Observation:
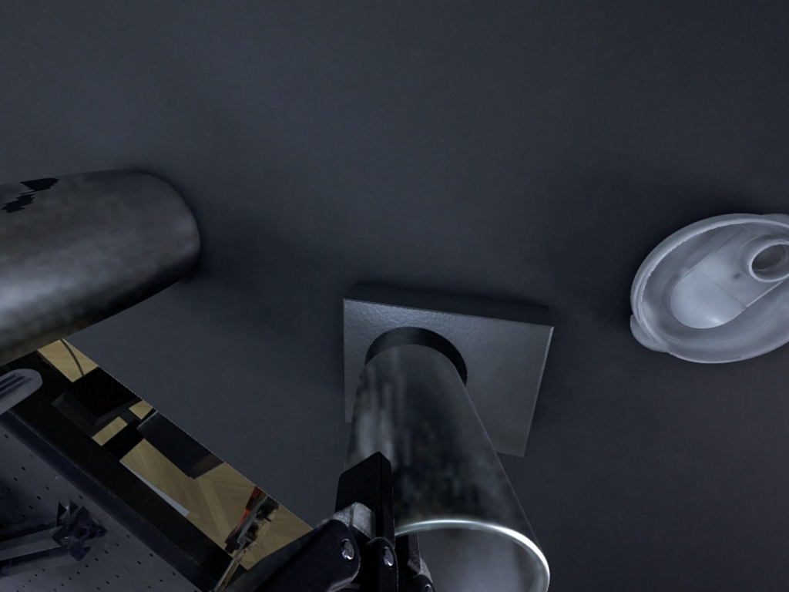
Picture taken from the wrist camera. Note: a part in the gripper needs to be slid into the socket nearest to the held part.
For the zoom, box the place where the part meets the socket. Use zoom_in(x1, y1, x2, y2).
zoom_in(180, 122, 650, 592)
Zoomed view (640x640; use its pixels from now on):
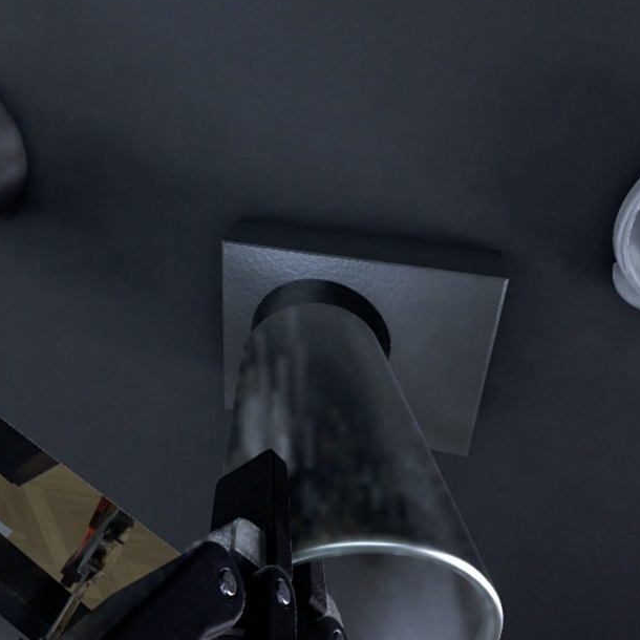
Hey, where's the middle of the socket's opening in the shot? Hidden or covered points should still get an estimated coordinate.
(318, 341)
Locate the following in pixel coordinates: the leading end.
(310, 360)
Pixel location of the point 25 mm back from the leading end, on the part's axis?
(315, 396)
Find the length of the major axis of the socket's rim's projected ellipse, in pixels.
143
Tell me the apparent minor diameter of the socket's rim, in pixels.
116
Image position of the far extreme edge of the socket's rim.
(302, 393)
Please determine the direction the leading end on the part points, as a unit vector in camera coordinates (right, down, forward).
[-0.06, -0.42, 0.91]
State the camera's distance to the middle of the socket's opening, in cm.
27.2 cm
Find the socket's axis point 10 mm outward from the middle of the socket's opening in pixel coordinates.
(315, 353)
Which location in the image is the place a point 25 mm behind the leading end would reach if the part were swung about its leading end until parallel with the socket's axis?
(299, 394)
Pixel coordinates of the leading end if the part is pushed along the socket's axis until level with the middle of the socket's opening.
(313, 349)
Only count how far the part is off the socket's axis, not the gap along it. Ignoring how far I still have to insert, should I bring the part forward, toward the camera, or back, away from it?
I should bring it forward.
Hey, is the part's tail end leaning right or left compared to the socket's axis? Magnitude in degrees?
16° right
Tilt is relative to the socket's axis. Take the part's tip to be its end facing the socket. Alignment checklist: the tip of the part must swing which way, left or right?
right
